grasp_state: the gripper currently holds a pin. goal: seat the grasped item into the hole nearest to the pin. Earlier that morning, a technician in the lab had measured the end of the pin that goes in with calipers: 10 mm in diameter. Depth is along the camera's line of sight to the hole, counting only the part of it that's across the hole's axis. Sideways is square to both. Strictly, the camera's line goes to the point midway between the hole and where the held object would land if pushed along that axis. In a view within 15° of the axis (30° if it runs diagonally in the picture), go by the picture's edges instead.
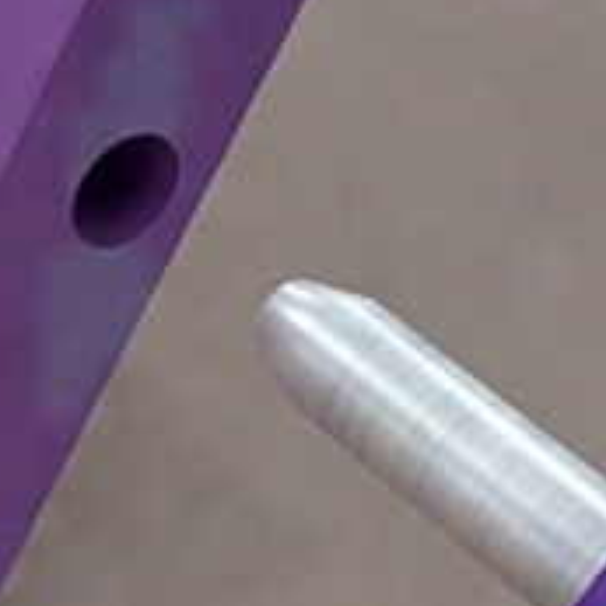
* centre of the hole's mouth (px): [125, 191]
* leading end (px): [281, 311]
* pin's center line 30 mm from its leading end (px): [573, 546]
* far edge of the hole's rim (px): [158, 218]
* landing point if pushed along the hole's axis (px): [118, 177]
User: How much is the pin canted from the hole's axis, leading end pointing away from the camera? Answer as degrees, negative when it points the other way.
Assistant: -4
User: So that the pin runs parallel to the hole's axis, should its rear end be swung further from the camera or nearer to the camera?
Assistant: nearer
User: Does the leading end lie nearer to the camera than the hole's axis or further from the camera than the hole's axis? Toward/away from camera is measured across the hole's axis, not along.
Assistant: nearer
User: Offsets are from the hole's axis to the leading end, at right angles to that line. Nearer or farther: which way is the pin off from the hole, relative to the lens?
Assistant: Nearer
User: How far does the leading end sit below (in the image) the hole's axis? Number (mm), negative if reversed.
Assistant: -0.5
